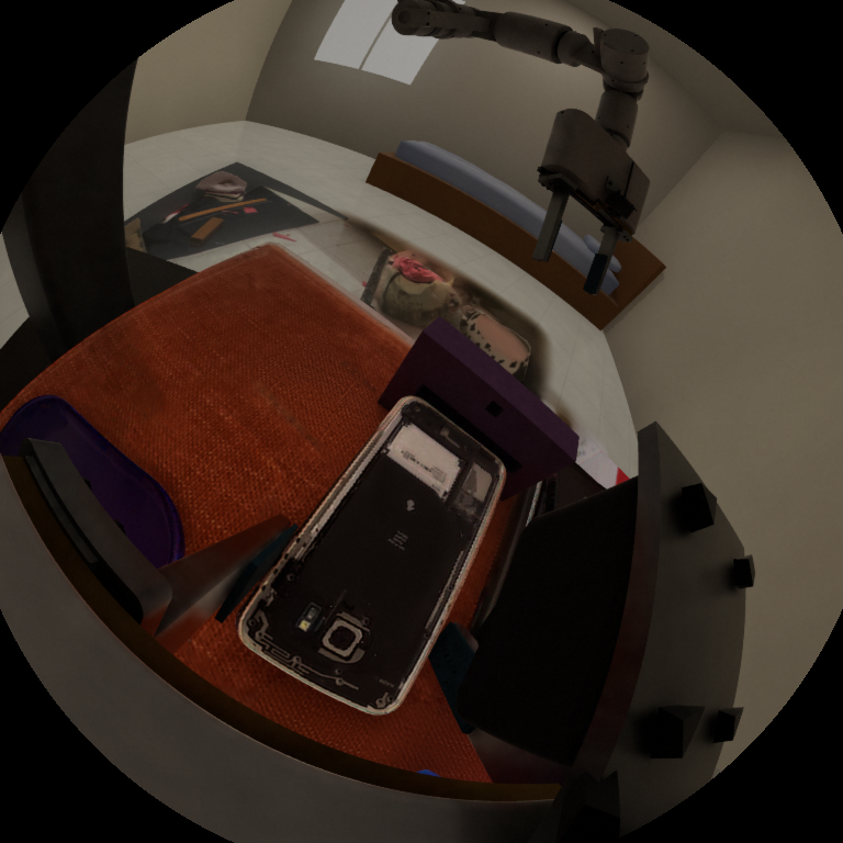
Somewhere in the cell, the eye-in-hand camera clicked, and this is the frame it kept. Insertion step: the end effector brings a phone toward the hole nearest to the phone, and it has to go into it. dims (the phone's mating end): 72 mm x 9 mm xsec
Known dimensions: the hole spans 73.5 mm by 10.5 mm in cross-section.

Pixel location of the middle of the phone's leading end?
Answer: [458, 431]
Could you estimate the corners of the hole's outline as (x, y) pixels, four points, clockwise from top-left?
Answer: [421, 382], [524, 466], [512, 474], [413, 394]
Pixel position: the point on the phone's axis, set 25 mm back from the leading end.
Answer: [440, 464]
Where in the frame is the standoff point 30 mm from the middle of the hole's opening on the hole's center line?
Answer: [448, 469]
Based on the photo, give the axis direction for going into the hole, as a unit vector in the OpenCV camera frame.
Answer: [0.44, -0.60, 0.67]
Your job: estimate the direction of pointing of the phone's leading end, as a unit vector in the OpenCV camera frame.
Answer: [0.44, -0.64, 0.63]
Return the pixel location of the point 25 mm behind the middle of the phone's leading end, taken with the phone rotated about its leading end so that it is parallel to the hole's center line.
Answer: [440, 463]
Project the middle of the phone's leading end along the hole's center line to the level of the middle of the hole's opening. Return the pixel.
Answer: [460, 428]
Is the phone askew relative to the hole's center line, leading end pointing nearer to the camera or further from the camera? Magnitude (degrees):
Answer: 3 degrees nearer
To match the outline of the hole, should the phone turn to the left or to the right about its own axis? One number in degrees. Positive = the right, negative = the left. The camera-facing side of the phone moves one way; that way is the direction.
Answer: 0
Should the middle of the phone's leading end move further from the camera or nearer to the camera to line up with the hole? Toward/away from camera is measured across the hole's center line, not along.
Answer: nearer
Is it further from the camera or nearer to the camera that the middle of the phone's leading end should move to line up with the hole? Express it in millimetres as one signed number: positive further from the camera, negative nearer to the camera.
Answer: -1.8
